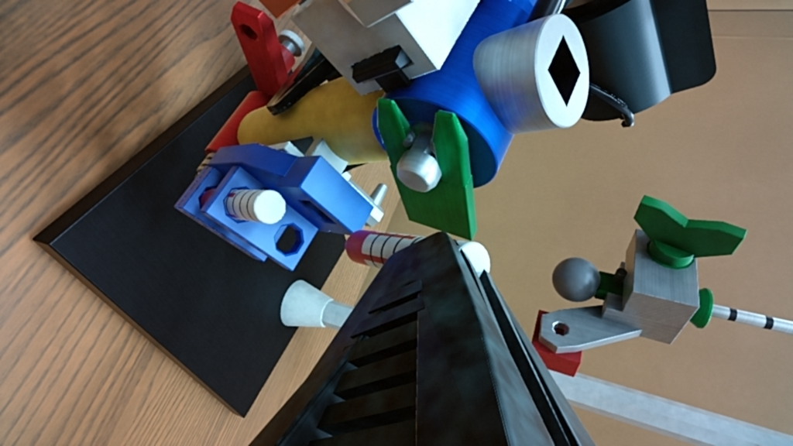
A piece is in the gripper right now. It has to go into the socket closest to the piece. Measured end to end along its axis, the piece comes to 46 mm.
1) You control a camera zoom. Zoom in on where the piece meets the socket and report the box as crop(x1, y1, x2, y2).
crop(210, 140, 460, 390)
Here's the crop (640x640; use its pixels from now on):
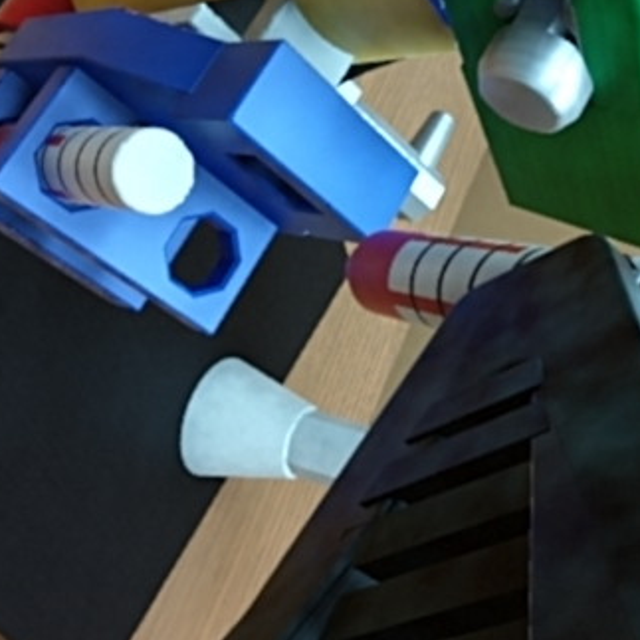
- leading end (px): (374, 269)
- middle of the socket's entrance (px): (203, 254)
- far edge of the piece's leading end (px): (405, 276)
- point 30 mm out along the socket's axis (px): (338, 281)
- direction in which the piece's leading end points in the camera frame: [-0.53, -0.04, 0.84]

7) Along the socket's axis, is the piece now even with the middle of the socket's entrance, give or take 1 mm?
no
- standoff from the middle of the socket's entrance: 35 mm
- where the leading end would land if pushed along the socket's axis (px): (207, 240)
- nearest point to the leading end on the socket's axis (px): (369, 287)
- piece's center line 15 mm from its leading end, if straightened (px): (469, 286)

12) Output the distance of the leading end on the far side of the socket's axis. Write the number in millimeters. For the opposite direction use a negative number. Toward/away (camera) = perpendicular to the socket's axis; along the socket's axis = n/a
0

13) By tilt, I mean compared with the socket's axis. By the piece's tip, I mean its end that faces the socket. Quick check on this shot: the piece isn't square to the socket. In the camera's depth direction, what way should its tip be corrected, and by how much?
Toward the camera, 11.0°
